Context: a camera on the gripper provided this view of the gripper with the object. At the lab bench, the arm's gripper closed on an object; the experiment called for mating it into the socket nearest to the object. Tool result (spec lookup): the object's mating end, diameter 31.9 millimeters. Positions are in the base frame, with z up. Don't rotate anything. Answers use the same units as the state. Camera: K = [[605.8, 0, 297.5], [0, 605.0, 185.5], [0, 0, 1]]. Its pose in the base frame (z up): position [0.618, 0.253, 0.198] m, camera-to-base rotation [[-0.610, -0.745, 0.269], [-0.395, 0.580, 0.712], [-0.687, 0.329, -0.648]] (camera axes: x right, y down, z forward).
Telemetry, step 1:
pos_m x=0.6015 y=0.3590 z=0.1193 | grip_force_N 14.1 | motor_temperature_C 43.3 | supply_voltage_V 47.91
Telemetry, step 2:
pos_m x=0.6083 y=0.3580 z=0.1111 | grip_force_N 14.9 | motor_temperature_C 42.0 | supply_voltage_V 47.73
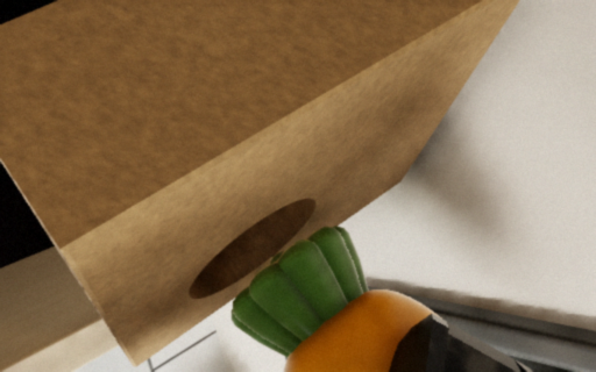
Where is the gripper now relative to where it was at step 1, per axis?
x=0.0068 y=-0.0010 z=-0.0082
